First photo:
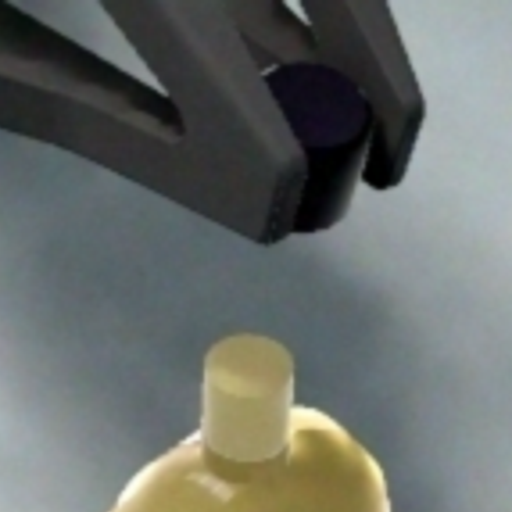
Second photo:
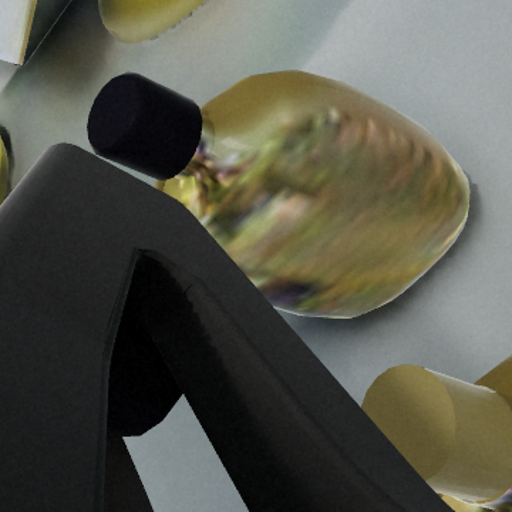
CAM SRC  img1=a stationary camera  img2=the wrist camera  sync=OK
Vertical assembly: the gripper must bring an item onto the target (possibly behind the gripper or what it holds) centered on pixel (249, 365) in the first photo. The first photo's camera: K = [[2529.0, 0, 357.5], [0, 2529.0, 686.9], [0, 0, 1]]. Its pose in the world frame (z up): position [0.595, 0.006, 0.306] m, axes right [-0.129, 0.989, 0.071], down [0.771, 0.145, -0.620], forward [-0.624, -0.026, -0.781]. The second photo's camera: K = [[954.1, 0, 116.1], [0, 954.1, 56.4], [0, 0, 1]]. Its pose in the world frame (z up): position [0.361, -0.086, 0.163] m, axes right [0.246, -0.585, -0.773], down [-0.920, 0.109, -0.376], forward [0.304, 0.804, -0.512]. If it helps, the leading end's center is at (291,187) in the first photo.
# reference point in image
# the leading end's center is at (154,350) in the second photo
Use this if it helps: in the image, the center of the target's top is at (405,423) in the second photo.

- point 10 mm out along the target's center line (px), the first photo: (252,308)
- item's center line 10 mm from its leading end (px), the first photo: (305,128)
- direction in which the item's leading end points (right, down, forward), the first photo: [-0.18, 0.51, 0.84]
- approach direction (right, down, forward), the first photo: [-0.07, 0.62, 0.78]
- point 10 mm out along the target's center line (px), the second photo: (340,404)
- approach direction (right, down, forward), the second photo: [0.77, 0.38, 0.51]
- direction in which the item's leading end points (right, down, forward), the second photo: [0.81, 0.46, 0.37]
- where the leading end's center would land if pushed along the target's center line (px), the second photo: (373,414)
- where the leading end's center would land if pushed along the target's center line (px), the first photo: (279,370)
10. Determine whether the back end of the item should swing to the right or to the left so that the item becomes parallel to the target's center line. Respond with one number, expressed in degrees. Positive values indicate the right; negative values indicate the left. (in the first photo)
-6
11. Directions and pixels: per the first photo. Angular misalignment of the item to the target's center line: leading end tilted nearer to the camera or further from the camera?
further
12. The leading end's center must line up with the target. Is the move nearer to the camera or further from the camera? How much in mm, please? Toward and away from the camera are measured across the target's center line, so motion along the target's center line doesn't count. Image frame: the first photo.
further, 0.6 mm
